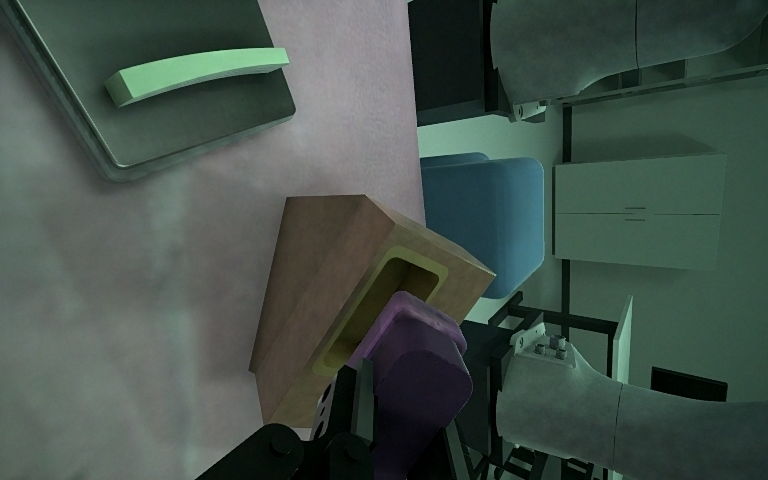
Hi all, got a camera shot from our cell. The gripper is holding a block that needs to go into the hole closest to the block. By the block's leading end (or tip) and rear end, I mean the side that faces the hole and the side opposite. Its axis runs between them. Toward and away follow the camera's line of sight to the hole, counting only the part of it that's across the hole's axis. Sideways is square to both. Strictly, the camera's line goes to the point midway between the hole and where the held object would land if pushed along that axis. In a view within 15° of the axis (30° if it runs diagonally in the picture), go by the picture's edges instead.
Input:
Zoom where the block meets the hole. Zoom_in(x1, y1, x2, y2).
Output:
zoom_in(210, 180, 510, 480)
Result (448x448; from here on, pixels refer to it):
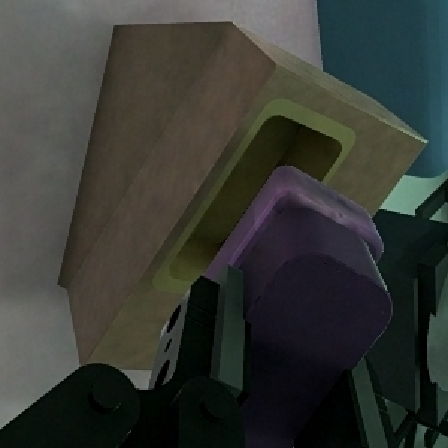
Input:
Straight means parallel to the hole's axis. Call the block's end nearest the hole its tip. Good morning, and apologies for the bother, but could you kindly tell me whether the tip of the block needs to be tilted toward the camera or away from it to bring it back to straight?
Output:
Toward
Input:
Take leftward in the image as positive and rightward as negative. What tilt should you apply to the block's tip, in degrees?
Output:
13°
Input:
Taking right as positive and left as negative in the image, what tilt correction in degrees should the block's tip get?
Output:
-13°
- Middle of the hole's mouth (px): [257, 209]
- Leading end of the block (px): [268, 270]
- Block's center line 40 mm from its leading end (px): [280, 375]
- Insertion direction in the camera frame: [-0.41, -0.45, 0.79]
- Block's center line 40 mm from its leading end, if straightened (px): [341, 393]
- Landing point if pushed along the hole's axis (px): [235, 215]
